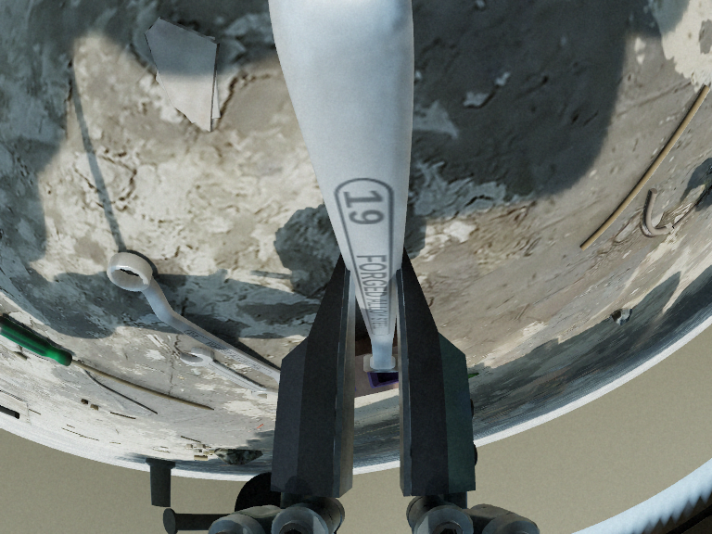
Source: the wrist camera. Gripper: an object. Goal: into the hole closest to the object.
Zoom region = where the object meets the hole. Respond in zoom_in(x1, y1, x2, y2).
zoom_in(320, 300, 430, 410)
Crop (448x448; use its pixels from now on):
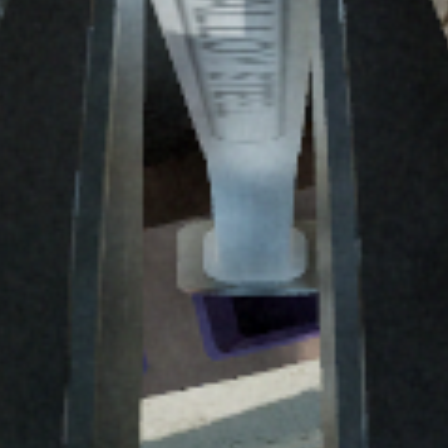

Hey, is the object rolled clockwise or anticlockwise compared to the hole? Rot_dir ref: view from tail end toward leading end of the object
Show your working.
Across its leading end, its midline runs from [222, 264] to [290, 264]
Matched to the hole, that would run from [223, 272] to [289, 256]
So it's rolled about 13° clockwise
Answer: clockwise

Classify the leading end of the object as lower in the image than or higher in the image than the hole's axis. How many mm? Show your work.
Leading end at [256, 264], hole at [279, 304]
Gap along the axis ≈ 21.7 mm
Pushed straight in, it lands at [272, 259]
Its miss has a component of 45.0 px toward the top of the picture
Scale that way ≈ 5.17 px/mm
Offset = 45.0 / 5.17 = 8.7 mm
Answer: 8.7 mm higher

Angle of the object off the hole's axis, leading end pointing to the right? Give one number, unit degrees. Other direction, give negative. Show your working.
Leading end at [256, 264]
50 mm back along its center line: [252, 234]
If it were straight, that would be at [204, 281]
The difference has a component of 47.5 px to the right
At about 7.2 px/mm, that's 47.5 / 7.2 = 6.6 mm
Its tail end leans asin(6.6 / 50) = 8° that way, so its leading end points to the left
Answer: -8

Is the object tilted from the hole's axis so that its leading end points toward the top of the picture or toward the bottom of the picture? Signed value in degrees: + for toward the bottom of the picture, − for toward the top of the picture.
7

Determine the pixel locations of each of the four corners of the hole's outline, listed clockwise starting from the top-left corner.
[200, 286], [342, 251], [360, 321], [217, 355]

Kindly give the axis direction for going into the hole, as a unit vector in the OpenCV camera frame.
[0.22, 0.26, 0.94]

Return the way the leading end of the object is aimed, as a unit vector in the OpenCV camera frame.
[0.09, 0.38, 0.92]

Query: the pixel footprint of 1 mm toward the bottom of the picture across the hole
5.2

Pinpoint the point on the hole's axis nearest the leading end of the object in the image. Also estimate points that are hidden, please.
[264, 313]

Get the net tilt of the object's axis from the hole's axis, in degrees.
11
